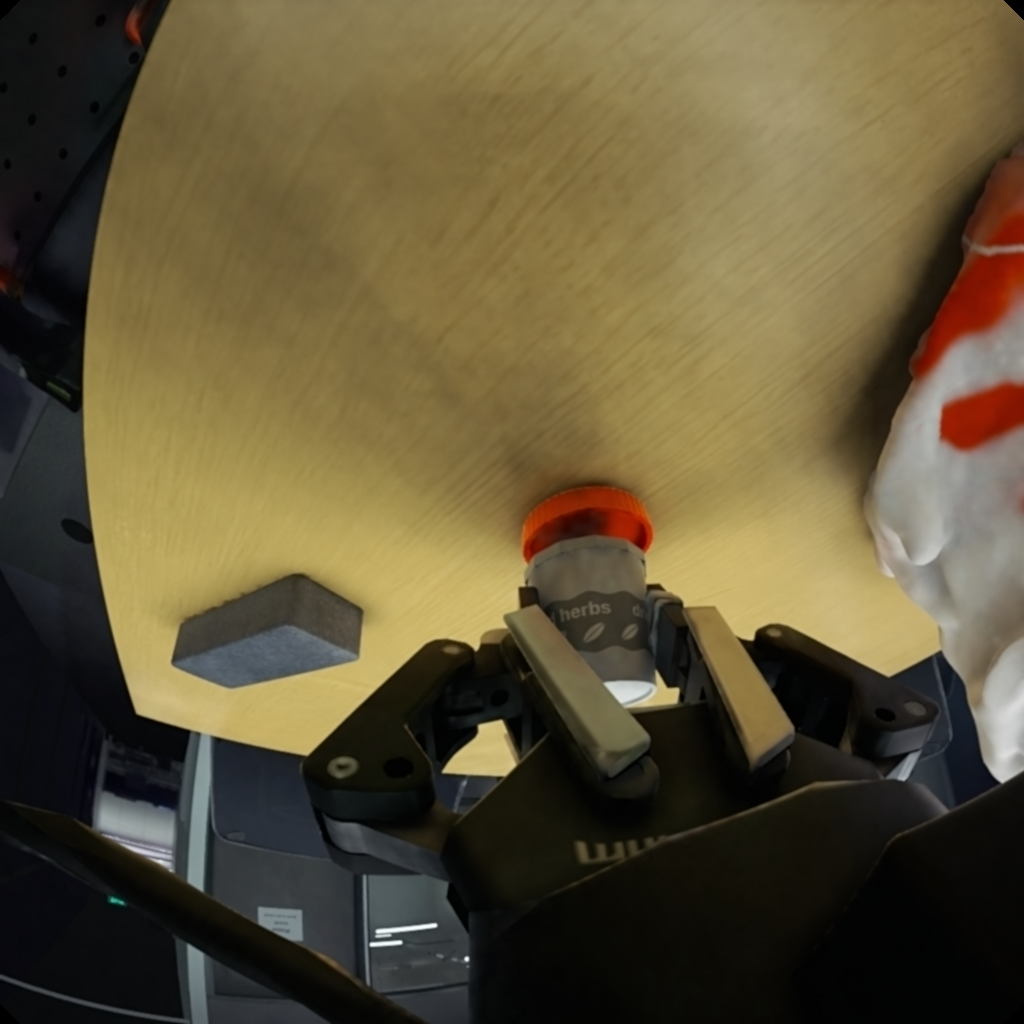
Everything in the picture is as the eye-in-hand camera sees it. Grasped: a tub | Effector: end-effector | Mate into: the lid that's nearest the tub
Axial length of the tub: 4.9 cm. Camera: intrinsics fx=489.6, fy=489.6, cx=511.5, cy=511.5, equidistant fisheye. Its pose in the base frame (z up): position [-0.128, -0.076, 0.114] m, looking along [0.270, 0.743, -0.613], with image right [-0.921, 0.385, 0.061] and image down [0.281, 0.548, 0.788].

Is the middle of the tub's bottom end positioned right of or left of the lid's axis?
left
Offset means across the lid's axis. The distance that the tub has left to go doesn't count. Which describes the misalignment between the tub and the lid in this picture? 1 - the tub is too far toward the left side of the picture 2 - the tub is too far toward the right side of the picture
1
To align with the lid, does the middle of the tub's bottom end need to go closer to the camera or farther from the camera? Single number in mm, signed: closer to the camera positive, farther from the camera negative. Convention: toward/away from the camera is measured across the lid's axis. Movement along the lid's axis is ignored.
-3
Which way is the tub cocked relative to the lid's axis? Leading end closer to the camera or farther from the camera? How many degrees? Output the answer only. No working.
0.0°
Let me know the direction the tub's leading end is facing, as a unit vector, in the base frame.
[-0.02, 0.00, -1.00]
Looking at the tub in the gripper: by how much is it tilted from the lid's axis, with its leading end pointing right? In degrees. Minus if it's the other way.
1.1
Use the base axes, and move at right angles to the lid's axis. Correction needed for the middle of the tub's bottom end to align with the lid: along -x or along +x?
-x
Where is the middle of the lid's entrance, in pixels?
(588, 547)
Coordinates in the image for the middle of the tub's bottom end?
(585, 570)
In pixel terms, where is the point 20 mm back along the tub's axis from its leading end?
(592, 618)
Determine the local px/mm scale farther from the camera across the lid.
1.4
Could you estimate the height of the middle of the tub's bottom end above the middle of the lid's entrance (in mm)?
11
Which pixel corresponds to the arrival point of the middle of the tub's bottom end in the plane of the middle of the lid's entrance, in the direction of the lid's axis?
(581, 544)
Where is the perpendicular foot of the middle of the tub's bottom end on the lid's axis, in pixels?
(593, 572)
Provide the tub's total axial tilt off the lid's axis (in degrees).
1.1
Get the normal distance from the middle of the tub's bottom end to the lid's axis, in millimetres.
4
